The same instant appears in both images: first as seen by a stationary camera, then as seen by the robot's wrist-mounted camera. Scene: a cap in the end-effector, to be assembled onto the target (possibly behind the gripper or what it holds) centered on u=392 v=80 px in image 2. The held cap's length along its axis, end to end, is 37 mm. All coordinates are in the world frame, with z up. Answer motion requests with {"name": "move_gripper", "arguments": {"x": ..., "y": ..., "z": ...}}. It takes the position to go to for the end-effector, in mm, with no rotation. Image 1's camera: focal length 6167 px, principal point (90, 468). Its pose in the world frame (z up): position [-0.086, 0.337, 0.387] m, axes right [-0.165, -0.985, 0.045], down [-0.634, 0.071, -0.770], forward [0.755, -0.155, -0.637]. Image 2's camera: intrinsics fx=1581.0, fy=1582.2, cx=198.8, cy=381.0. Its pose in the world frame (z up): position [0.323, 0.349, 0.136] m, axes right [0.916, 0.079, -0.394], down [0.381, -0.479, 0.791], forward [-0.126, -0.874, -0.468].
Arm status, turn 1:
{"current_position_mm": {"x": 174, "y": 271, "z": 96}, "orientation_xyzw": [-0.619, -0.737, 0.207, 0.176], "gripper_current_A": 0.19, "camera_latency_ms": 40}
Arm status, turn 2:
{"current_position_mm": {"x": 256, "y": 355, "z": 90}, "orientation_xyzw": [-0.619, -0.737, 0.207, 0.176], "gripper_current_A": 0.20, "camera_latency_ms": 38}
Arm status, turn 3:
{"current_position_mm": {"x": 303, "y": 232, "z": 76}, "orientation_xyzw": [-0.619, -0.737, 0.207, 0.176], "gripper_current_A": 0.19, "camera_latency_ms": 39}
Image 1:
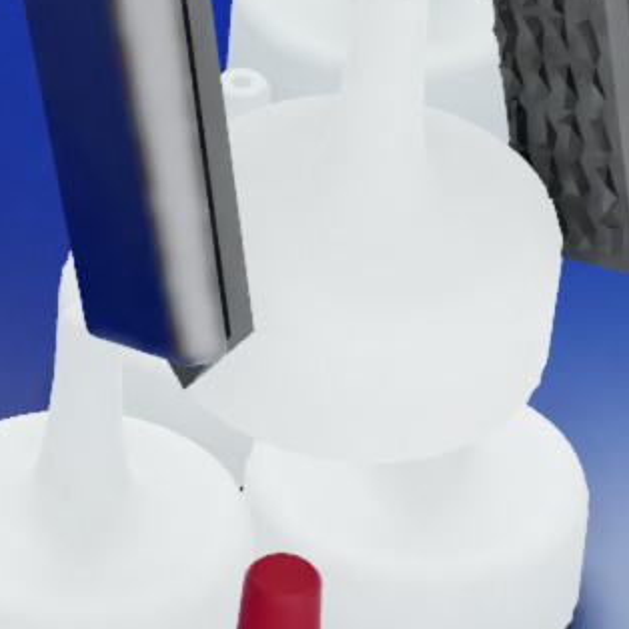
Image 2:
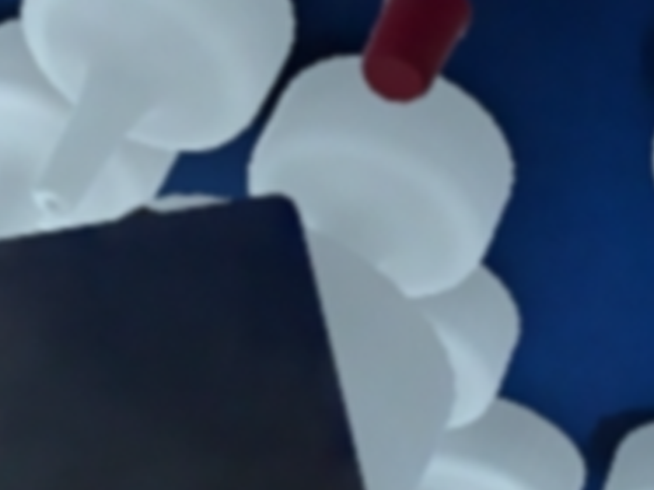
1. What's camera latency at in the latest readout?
39 ms
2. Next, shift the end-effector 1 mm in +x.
{"name": "move_gripper", "arguments": {"x": 304, "y": 232, "z": 76}}
